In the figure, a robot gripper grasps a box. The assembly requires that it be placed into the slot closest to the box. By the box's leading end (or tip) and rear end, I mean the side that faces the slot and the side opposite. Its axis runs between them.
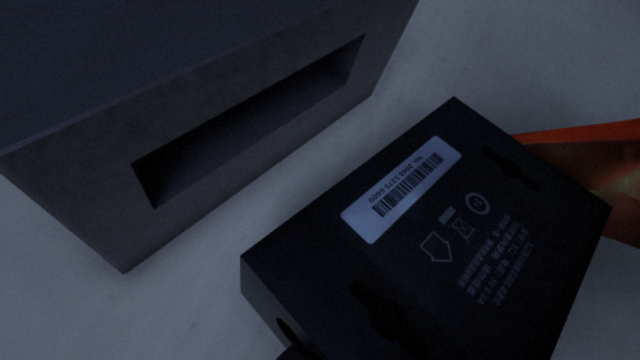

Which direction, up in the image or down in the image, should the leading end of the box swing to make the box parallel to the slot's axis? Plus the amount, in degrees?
0°
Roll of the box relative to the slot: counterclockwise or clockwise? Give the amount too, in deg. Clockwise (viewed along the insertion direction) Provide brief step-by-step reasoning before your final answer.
Across its leading end, its midline runs from [240, 276] to [436, 121]
Matched to the slot, that would run from [240, 279] to [439, 117]
So it's rolled about 3° clockwise
Answer: clockwise, 3°
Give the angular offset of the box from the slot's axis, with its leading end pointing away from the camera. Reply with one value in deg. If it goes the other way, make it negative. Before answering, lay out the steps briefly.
Leading end at [361, 180]
50 mm back along its center line: [520, 322]
If it were straight, that would be at [510, 316]
The difference has a component of 11.8 px towards the camera
At about 2.18 px/mm, that's 11.8 / 2.18 = 5.4 mm
Its rear end leans asin(5.4 / 50) = 6° that way, so its leading end points away from the camera
Answer: 6
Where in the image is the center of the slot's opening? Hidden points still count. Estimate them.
[271, 111]
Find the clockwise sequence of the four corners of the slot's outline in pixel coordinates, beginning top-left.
[130, 163], [365, 32], [345, 84], [153, 209]
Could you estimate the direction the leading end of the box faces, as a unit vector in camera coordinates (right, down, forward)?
[-0.69, -0.65, 0.31]
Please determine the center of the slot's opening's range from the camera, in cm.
10.1 cm
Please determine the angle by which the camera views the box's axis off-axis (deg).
78°
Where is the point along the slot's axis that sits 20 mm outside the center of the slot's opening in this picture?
[318, 155]
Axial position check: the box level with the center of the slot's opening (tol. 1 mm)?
no
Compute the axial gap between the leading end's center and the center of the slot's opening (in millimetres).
34.4 mm
